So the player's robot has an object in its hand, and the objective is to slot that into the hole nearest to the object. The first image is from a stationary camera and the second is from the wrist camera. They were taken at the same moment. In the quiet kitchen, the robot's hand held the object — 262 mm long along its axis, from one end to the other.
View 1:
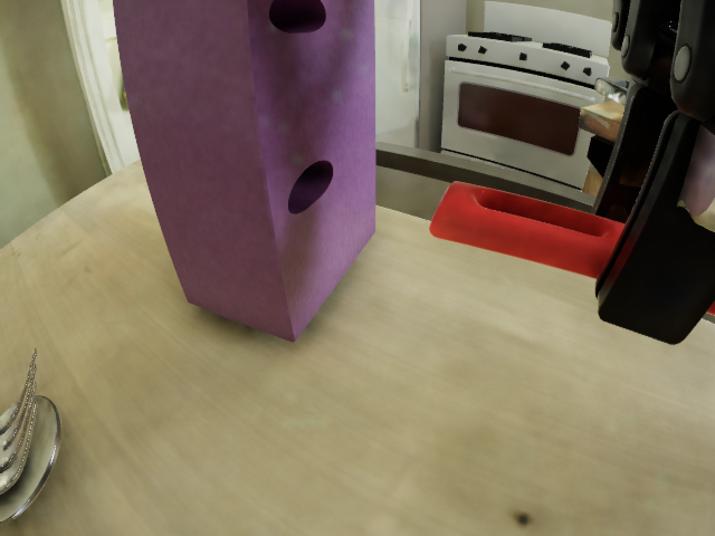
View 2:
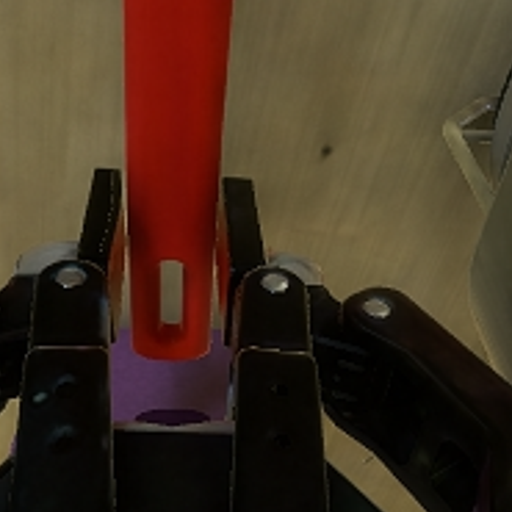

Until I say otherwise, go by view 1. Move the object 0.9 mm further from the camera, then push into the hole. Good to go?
No. Swing the object's back end 2.9° further from the camera, pivoting on its leading end. Then make that move, and push it straight in.
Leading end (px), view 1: (439, 204)
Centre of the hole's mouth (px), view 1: (312, 184)
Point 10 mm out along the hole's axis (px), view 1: (348, 189)
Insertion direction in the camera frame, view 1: [-0.92, -0.22, 0.33]
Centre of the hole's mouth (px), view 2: (171, 422)
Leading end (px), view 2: (170, 353)
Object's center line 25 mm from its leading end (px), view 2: (172, 286)
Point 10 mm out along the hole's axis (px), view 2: (170, 402)
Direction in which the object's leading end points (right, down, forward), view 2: [-0.10, 0.77, 0.63]
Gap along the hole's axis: 32.3 mm
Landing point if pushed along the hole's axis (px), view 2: (174, 423)
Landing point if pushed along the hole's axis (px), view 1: (310, 183)
